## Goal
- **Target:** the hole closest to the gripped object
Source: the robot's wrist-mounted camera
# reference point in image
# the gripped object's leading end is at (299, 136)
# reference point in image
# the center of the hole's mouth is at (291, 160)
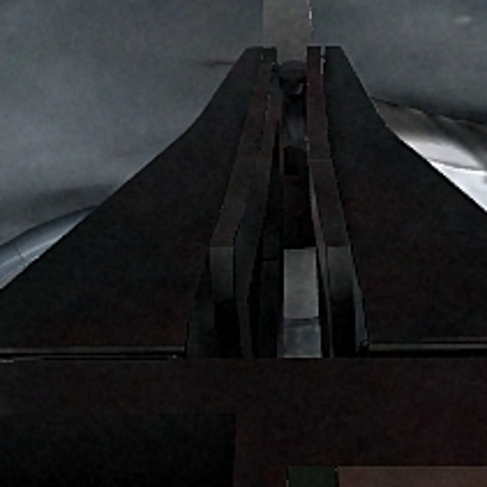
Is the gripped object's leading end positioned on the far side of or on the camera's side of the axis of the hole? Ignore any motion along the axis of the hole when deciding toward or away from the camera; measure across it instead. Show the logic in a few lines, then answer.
Leading end at (299, 136), hole at (291, 160)
Gap along the axis ≈ 2.3 mm
Pushed straight in, it lands at (300, 144)
Its miss has a component of 15.3 px away from the camera
Scale that way ≈ 5.14 px/mm
Offset = 15.3 / 5.14 = 3.0 mm
Answer: far side

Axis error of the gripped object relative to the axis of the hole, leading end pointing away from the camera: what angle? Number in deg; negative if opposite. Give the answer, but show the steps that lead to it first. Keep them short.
If it were straight, the gripped object would be seen about 36° from end-on
It's seen about 51° from end-on
Its rear end leans 51 - 36 = 15° away from the camera, so its leading end points towards the camera
Answer: -15

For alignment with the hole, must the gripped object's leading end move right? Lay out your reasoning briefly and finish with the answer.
Leading end at (299, 136), hole at (291, 160)
Gap along the axis ≈ 2.3 mm
Pushed straight in, it lands at (300, 144)
Its miss has a component of 10.6 px right
Scale that way ≈ 6.05 px/mm
Offset = 10.6 / 6.05 = 1.8 mm
Answer: no

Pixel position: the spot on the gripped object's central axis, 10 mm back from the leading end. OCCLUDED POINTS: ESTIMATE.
(295, 86)

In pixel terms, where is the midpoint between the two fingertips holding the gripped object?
(294, 74)

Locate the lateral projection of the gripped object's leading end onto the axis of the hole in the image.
(290, 152)
